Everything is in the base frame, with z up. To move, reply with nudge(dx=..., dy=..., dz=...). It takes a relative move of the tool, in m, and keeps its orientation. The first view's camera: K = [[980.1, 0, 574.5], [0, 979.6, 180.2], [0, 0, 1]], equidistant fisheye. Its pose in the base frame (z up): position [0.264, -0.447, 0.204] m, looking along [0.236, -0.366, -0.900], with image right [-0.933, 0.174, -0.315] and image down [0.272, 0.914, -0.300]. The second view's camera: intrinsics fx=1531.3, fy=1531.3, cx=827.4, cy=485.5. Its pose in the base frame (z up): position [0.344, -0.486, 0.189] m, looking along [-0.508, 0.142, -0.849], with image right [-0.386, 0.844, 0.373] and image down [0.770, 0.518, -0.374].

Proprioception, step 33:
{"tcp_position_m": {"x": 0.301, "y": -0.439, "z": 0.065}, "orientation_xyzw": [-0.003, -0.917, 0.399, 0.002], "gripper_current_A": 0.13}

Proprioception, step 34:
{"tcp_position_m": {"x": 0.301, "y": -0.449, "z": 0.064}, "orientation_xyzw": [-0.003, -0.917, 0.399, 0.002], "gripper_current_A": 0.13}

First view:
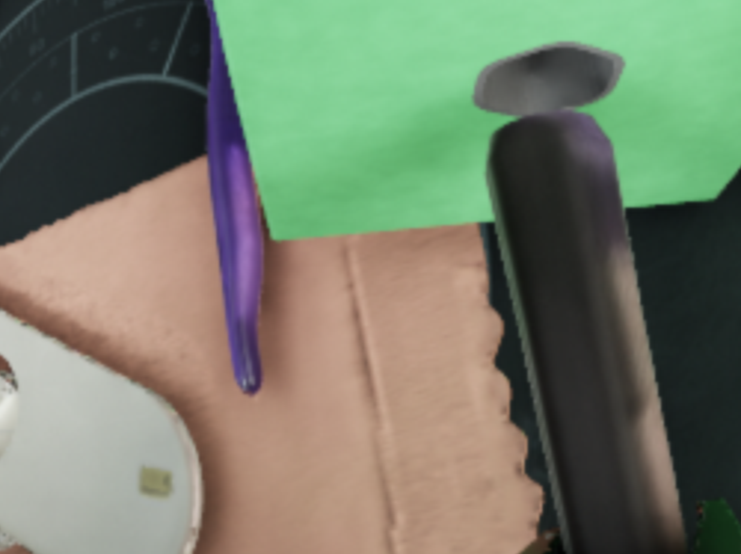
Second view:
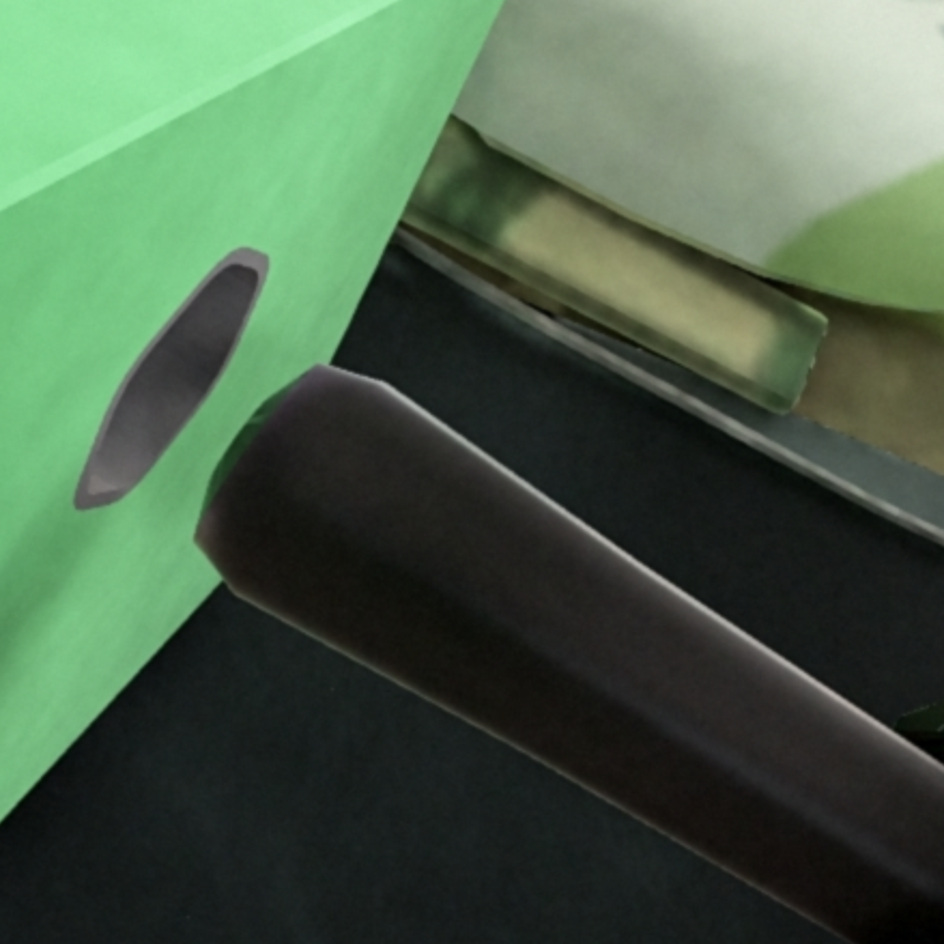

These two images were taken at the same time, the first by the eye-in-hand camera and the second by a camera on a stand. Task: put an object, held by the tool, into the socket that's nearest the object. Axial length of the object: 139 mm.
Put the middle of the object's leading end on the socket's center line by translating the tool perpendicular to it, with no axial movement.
nudge(dx=-0.002, dy=0.000, dz=-0.001)
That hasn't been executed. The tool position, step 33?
{"x": 0.301, "y": -0.439, "z": 0.065}
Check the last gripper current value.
0.13 A
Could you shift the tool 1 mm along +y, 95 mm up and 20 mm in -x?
nudge(dx=-0.020, dy=0.001, dz=0.095)
